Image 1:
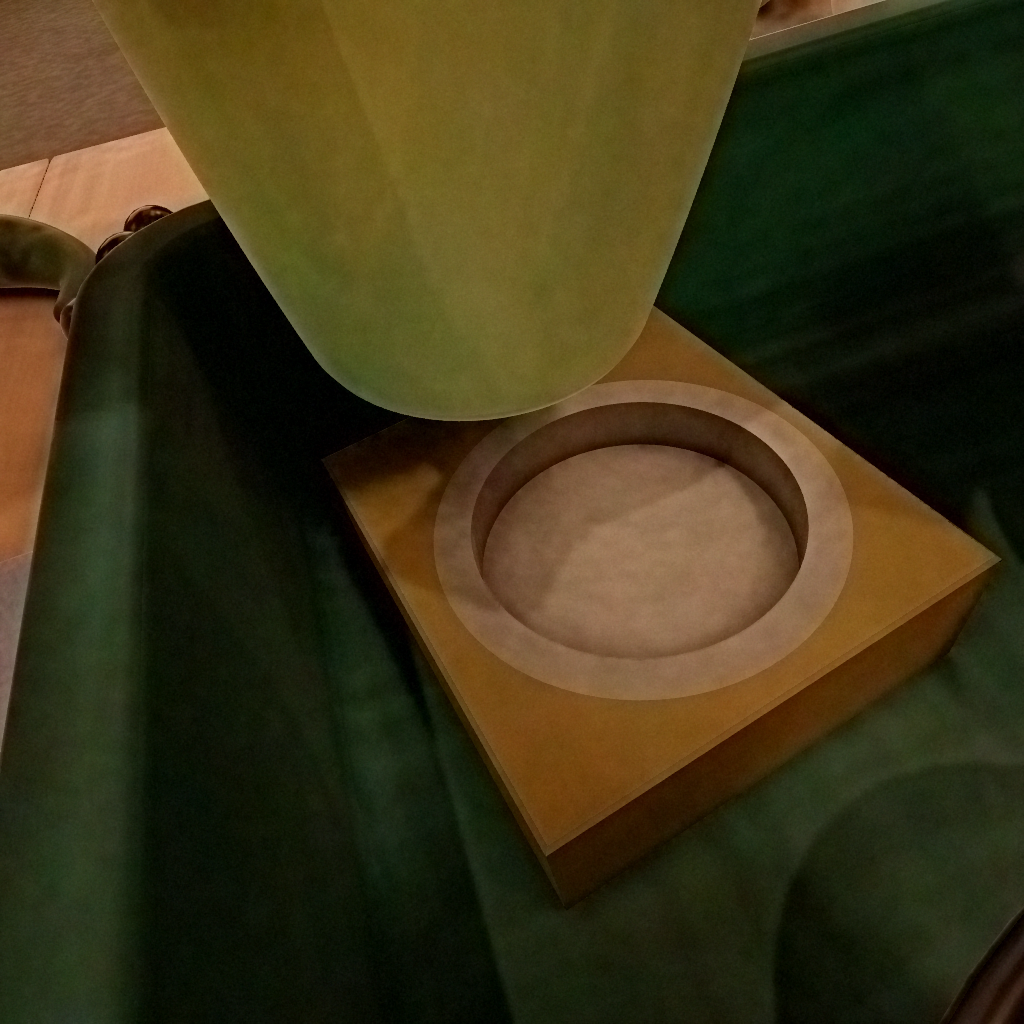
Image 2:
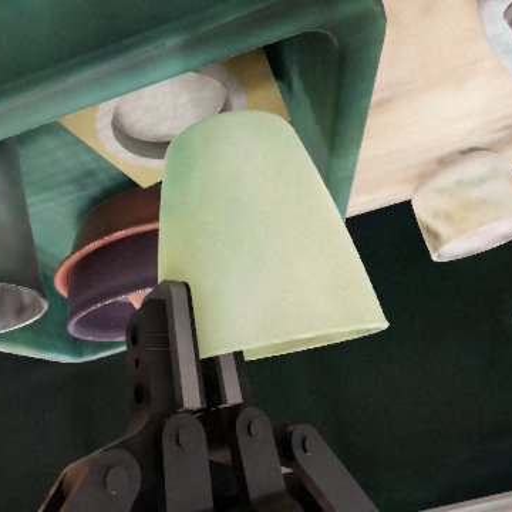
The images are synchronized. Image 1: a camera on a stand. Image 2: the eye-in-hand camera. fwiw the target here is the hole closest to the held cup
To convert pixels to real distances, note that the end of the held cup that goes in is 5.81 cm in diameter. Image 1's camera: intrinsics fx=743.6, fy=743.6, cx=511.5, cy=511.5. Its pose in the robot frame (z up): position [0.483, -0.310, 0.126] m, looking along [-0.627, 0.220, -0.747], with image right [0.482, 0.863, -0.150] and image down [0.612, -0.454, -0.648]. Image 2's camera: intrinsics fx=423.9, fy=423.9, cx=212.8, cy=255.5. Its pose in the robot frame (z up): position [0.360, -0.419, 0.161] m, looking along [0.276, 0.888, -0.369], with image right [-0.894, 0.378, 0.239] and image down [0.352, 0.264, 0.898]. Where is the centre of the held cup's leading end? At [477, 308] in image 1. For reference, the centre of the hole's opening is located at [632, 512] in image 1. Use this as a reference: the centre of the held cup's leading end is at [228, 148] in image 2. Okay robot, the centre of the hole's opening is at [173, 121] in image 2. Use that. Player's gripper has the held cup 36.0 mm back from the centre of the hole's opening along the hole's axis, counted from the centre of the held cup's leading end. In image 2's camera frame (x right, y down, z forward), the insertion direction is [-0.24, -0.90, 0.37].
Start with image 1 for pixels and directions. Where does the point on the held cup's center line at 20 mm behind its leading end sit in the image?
[464, 187]
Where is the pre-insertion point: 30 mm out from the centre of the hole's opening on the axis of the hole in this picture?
[627, 381]
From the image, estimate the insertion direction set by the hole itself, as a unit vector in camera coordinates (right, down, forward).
[0.15, 0.65, 0.75]
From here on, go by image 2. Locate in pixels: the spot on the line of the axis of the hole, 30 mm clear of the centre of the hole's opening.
[187, 172]
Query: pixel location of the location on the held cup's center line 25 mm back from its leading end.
[240, 203]
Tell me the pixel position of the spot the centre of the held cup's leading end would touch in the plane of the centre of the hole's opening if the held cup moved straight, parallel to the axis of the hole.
[208, 82]
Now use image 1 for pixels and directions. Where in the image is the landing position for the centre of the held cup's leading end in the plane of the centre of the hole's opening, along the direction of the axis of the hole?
[511, 465]
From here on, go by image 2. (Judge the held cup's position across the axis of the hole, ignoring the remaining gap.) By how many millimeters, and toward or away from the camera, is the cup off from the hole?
17 mm toward the camera.
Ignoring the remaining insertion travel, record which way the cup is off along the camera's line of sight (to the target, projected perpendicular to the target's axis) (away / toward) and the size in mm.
Toward, 17 mm
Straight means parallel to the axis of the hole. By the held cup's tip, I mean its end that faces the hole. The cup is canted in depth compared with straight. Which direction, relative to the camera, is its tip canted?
Toward the camera
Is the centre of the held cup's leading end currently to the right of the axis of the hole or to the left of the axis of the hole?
Right
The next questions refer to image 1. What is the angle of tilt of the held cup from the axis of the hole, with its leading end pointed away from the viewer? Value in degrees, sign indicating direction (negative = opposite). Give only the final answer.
3
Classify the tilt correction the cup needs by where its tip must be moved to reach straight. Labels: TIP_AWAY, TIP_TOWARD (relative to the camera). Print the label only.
TIP_TOWARD
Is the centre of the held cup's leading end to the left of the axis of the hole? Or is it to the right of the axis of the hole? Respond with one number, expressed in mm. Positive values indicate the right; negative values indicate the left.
-21
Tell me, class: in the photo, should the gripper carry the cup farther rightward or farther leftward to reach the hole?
It should carry it farther rightward.
